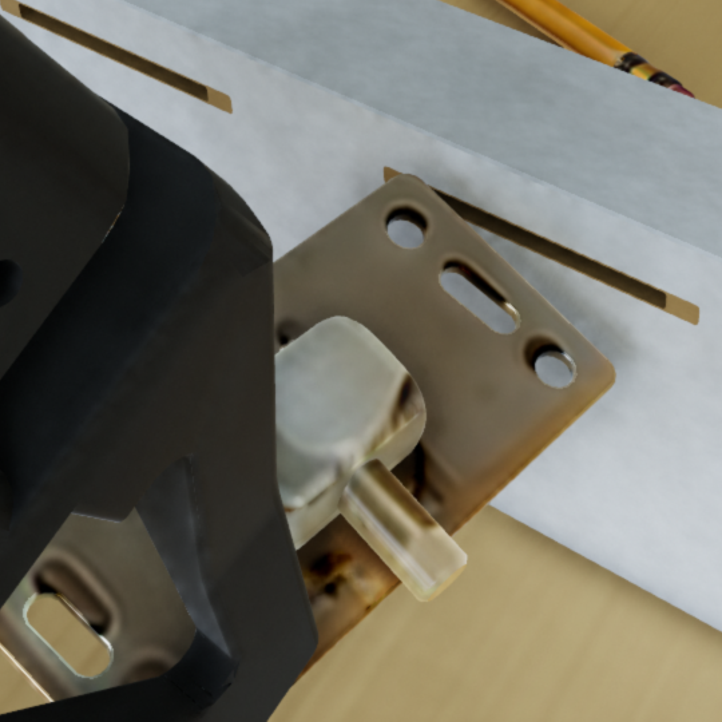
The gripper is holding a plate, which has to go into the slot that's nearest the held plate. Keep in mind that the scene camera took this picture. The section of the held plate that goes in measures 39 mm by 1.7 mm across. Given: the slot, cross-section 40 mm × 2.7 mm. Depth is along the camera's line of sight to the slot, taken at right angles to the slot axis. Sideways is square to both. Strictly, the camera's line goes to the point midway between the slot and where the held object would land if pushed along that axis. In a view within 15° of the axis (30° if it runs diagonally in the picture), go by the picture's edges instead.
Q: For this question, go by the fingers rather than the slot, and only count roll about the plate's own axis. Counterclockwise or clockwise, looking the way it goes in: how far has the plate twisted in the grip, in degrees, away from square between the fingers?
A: clockwise, 23 degrees
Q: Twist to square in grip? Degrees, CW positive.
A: -23°
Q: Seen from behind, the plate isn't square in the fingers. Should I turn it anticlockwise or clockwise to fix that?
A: anticlockwise
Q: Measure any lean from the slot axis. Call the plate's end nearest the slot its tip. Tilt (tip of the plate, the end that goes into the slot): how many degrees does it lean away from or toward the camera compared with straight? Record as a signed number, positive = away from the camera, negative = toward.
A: -4°
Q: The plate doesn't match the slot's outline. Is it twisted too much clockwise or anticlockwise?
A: clockwise
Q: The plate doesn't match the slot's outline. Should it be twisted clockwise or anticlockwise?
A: anticlockwise
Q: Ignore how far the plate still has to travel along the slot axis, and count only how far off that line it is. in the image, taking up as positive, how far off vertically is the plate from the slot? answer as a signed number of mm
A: -1 mm
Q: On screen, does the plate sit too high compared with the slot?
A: No
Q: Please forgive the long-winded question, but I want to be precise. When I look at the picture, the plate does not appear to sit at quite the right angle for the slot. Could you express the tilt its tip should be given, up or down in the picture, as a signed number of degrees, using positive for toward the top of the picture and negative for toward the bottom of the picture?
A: +3°
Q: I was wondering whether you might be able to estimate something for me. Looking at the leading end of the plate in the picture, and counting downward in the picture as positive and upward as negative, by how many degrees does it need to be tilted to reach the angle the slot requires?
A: -3°
